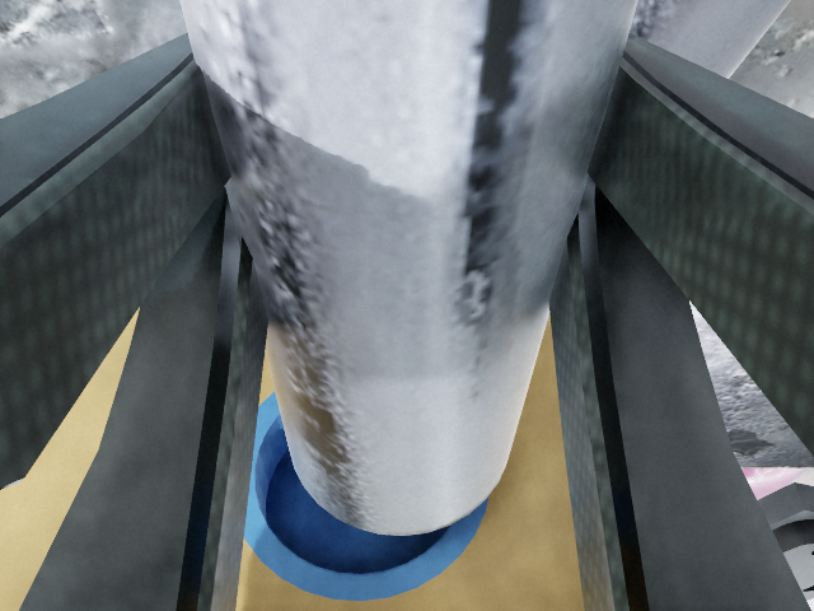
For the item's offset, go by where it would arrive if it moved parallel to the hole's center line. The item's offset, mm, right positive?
6.0 mm

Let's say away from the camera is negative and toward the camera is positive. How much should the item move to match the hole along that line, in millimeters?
-1.0 mm

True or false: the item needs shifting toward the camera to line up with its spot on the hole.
False

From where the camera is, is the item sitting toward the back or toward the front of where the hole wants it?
front
